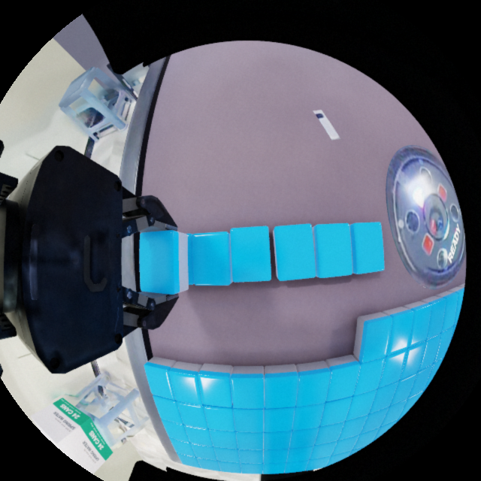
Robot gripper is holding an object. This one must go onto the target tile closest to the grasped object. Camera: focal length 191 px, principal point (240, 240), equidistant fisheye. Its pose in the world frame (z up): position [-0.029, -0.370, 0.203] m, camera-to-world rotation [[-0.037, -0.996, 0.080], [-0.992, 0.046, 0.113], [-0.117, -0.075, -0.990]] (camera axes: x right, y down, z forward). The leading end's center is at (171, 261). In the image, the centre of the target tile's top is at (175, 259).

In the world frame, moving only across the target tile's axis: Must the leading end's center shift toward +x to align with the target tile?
yes
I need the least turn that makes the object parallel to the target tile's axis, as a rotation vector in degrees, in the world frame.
[4, -1, 0]
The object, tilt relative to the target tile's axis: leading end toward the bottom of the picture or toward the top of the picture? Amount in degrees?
1° down
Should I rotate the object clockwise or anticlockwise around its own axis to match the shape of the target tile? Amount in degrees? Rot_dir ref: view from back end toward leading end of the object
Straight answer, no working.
1° anticlockwise
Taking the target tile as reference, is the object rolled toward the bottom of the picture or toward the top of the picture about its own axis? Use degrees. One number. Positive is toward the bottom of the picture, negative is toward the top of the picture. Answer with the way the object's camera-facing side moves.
1
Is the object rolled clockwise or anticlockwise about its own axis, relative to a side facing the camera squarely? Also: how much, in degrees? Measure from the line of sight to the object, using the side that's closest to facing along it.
1° clockwise
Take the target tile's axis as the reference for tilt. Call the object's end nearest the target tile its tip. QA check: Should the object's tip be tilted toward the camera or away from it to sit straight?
The tip should be tilted 4° away from the camera.
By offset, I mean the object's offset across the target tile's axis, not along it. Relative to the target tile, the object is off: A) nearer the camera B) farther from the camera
A
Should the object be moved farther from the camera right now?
Yes
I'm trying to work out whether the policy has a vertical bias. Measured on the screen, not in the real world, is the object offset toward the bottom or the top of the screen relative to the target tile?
Bottom
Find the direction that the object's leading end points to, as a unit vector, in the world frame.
[-0.02, -0.08, -1.00]
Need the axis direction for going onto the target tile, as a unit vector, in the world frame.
[0.00, 0.00, -1.00]
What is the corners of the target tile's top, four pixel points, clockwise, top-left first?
(159, 235), (191, 233), (193, 285), (161, 284)
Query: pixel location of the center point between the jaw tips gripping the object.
(164, 262)
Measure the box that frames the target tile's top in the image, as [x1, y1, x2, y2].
[159, 233, 193, 285]
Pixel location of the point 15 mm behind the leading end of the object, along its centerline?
(162, 262)
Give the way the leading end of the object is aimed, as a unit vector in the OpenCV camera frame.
[0.19, 0.09, 0.98]
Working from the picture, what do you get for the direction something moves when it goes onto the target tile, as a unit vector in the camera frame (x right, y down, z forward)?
[0.12, 0.08, 0.99]
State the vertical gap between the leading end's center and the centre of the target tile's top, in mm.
12.7
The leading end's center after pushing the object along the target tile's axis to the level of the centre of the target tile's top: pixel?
(177, 261)
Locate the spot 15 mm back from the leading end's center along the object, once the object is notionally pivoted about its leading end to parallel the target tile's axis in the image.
(163, 262)
